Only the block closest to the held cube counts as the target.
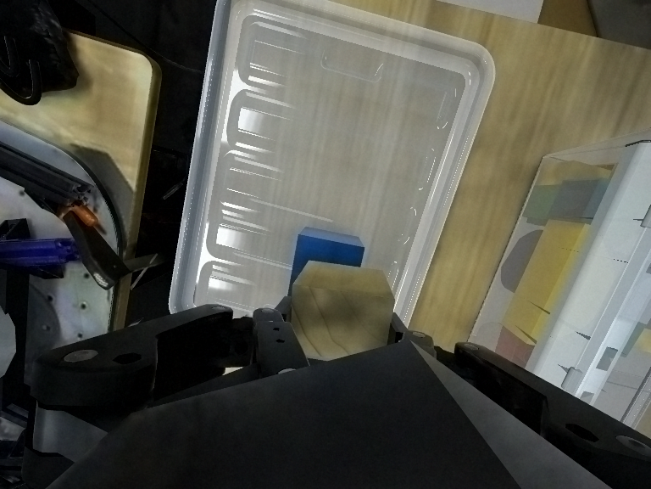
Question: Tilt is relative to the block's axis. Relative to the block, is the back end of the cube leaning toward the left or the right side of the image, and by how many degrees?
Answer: Toward the left side, 4 degrees
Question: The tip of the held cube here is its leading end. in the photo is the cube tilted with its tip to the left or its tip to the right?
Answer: right
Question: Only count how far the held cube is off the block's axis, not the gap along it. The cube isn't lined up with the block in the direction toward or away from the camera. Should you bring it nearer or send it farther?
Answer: Nearer
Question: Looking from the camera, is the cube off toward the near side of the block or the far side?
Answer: Far side
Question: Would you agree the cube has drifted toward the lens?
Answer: No
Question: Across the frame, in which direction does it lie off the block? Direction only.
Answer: right
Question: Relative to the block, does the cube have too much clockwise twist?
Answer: No.
